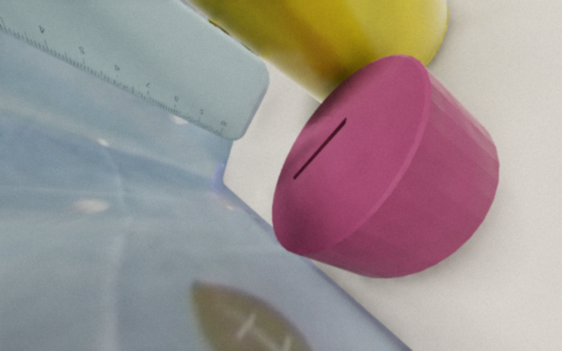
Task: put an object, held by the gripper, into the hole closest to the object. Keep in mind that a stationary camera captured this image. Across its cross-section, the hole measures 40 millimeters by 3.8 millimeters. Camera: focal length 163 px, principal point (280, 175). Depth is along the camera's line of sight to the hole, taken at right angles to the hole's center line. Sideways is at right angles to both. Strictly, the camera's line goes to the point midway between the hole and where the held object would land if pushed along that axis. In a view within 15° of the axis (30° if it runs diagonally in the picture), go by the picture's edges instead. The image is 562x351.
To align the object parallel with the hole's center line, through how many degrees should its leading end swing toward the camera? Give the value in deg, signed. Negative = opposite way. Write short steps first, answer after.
If it were straight, the object would be seen about 90° from end-on
It's seen about 87° from end-on
Its rear end leans 90 - 87 = 3° toward the camera, so its leading end points away from the camera
Answer: 3

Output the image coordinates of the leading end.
(255, 114)

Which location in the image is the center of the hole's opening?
(316, 153)

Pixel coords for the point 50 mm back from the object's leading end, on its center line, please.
(117, 35)

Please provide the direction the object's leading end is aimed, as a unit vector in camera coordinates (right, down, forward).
[0.85, 0.39, 0.34]

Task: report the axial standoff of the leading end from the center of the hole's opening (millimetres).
33.1 mm

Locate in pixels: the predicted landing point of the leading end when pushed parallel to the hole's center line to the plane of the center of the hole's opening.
(315, 149)

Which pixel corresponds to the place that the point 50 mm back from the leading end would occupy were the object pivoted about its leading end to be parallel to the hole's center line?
(123, 38)
